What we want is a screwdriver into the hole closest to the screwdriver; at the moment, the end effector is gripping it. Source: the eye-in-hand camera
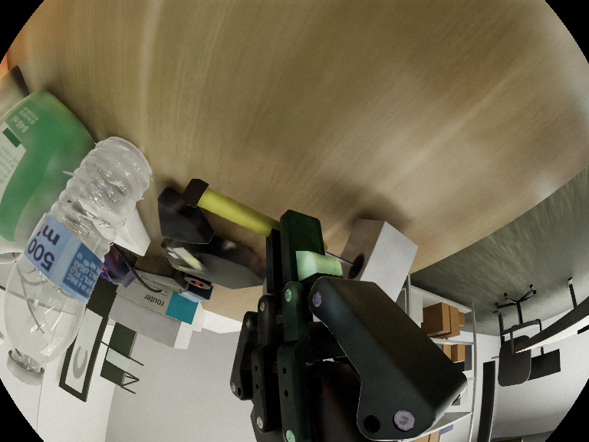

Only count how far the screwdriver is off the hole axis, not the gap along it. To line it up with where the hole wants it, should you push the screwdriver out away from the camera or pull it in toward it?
Pull in
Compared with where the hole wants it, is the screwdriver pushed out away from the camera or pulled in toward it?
Pushed out
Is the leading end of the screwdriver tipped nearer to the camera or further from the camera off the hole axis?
Further
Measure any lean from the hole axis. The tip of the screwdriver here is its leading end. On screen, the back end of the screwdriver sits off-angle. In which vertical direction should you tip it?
Up
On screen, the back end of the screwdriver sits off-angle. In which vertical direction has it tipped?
Down
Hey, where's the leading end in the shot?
[354, 265]
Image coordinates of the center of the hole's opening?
[356, 267]
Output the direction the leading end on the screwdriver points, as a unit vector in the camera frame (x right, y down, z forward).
[0.82, 0.41, 0.41]
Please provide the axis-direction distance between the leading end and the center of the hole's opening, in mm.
0 mm
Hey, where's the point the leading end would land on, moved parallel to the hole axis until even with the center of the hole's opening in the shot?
[354, 265]
